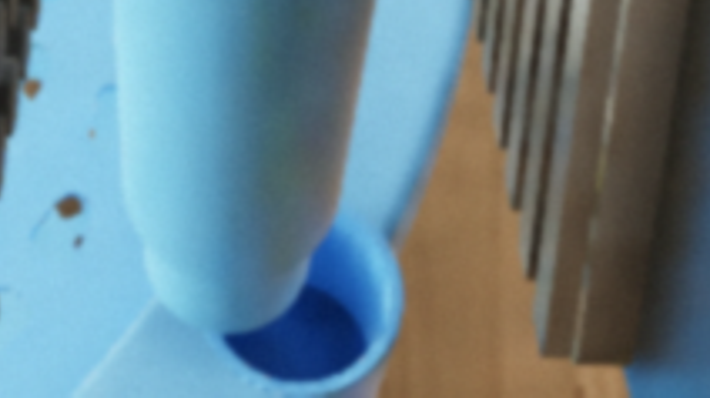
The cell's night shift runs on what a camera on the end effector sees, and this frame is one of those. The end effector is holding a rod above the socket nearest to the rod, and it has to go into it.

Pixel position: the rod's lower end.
x=227, y=253
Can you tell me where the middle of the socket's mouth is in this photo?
x=299, y=289
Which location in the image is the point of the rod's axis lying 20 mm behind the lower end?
x=232, y=171
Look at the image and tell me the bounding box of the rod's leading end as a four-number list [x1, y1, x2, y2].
[145, 176, 308, 335]
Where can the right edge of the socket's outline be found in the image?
x=388, y=298
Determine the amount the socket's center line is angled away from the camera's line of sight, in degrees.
18 deg
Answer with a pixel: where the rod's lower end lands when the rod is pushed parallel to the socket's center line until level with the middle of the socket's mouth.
x=226, y=283
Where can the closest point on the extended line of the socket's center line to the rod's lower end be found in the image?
x=303, y=259
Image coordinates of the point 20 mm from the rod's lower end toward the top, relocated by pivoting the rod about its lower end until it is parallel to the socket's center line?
x=229, y=181
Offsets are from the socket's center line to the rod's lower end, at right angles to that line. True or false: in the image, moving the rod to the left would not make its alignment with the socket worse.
False
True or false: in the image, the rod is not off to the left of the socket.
False
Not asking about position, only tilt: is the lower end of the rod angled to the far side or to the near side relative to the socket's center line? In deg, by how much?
near side, 3 deg
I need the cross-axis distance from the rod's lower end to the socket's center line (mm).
8 mm
